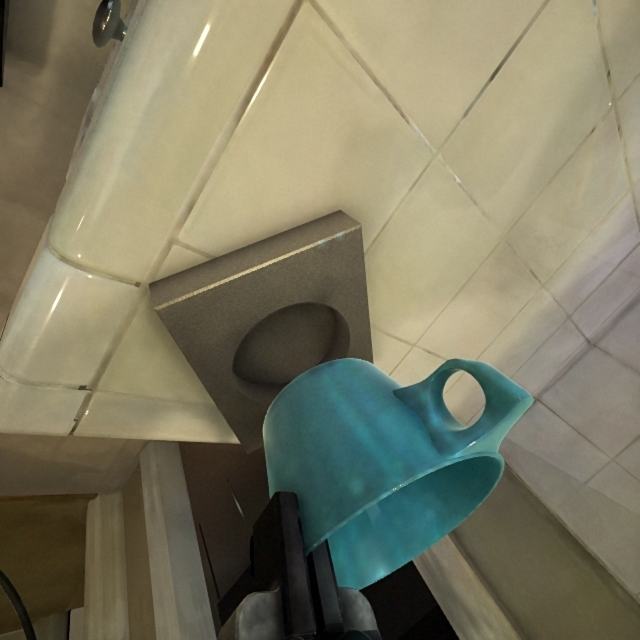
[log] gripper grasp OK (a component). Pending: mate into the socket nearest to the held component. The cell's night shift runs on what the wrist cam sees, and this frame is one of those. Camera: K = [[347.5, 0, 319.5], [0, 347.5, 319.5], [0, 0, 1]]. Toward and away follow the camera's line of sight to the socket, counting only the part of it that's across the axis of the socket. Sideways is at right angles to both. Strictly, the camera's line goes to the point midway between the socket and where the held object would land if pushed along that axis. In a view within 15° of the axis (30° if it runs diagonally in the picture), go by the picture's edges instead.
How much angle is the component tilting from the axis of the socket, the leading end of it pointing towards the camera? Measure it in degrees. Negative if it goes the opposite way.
-1
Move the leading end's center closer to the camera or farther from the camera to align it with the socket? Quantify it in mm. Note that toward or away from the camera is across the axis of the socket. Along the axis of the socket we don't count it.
Farther, 4.8 mm
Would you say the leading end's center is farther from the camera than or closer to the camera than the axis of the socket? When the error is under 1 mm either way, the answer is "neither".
Closer
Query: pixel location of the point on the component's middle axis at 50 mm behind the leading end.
(380, 499)
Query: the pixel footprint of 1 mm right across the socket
1.7
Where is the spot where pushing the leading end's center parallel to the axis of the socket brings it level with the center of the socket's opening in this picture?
(292, 353)
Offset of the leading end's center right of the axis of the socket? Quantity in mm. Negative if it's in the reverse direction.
-0.3
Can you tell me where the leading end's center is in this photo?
(326, 407)
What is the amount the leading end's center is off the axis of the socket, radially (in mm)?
4.8 mm
